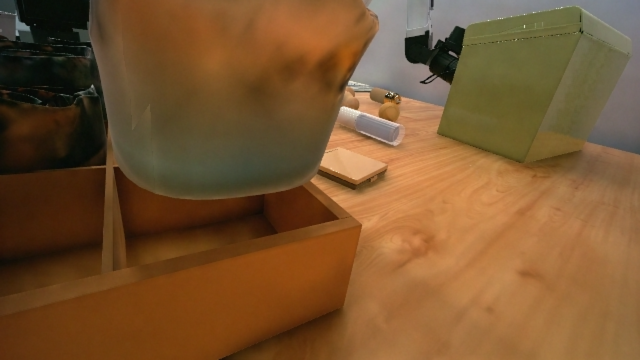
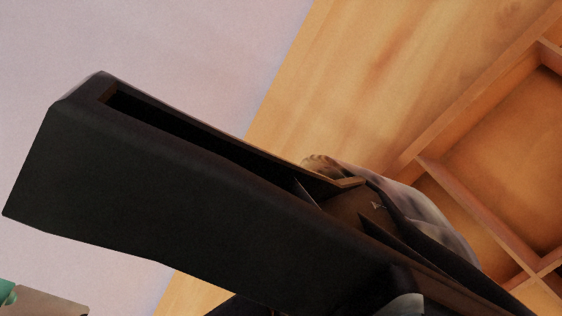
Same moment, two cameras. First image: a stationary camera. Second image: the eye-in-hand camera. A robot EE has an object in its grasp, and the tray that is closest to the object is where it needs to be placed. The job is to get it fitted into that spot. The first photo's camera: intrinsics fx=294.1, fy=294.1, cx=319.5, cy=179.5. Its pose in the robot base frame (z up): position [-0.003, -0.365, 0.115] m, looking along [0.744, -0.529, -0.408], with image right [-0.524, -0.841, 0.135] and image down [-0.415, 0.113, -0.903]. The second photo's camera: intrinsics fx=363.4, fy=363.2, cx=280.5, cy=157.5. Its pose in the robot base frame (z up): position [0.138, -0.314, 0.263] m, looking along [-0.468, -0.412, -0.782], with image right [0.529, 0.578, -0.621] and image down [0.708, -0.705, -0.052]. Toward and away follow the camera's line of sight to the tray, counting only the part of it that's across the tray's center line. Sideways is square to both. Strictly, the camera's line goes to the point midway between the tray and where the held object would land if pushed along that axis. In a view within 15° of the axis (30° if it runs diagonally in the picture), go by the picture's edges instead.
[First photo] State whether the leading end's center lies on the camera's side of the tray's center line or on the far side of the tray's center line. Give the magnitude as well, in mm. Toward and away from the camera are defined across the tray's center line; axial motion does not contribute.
0 mm

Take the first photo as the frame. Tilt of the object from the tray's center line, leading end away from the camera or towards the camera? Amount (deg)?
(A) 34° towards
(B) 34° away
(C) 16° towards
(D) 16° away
D

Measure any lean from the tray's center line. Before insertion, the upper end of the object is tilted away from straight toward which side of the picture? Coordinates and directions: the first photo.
Right

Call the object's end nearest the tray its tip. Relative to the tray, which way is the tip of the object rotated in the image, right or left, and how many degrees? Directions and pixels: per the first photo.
Left, 5 degrees

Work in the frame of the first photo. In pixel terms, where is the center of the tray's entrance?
(219, 191)

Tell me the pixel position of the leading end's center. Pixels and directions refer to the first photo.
(220, 133)

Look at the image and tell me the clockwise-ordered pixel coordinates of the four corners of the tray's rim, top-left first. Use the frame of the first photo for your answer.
(112, 165), (267, 154), (340, 220), (111, 273)

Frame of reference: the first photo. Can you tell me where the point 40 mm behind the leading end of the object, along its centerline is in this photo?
(230, 35)

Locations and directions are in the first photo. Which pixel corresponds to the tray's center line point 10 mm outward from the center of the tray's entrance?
(219, 171)

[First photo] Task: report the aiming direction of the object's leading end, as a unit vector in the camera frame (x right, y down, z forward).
[-0.29, 0.75, 0.60]

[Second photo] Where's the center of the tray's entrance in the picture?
(411, 256)

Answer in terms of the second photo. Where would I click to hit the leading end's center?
(392, 265)

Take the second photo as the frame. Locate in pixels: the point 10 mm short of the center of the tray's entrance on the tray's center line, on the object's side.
(405, 259)

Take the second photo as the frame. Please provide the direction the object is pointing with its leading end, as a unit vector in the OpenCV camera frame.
[0.75, 0.24, 0.61]

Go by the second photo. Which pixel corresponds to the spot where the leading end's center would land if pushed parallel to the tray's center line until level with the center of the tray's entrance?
(410, 256)

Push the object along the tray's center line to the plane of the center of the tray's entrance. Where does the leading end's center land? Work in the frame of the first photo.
(220, 191)

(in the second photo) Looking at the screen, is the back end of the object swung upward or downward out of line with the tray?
upward

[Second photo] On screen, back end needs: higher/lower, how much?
Lower, 16°
